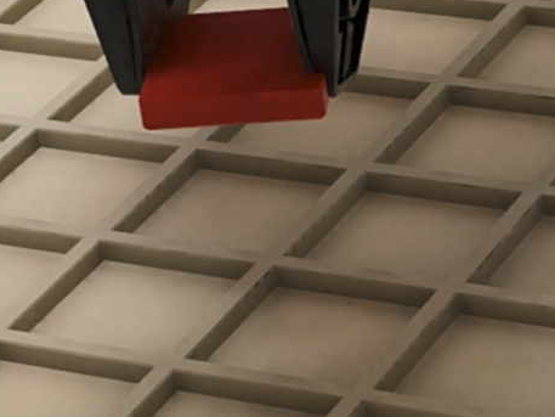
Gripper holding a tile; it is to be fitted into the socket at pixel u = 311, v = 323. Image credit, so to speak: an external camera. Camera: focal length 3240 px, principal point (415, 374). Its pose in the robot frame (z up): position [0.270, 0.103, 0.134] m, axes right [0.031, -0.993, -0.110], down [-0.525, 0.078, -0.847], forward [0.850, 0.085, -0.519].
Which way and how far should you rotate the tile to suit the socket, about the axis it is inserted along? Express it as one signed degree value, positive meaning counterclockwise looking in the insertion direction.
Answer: -22°
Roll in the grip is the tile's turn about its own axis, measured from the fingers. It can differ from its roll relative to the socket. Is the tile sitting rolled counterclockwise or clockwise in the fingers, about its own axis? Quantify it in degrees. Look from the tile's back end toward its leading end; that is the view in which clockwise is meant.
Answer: 7° counterclockwise
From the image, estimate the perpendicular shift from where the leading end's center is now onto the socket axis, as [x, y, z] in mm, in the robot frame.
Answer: [-9.9, -5.7, 0.0]
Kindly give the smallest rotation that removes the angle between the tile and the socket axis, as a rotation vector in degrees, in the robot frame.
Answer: [0, 2, 0]
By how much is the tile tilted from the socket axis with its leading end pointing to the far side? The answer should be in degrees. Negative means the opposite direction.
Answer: 1
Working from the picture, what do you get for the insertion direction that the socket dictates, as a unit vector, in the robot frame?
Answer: [0.00, 0.00, -1.00]
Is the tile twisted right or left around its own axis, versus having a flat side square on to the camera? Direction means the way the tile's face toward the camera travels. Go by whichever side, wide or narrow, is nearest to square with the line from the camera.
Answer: left
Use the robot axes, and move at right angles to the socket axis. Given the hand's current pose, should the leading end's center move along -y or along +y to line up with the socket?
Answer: -y
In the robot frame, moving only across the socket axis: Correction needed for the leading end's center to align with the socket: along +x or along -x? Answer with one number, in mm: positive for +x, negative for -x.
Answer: -9.9
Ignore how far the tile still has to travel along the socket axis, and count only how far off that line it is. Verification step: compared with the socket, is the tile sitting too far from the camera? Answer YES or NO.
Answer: YES
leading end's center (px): (244, 81)
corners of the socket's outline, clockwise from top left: (273, 265), (436, 290), (352, 385), (184, 357)
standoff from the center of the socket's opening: 33.7 mm
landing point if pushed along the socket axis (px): (276, 291)
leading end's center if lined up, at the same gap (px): (280, 111)
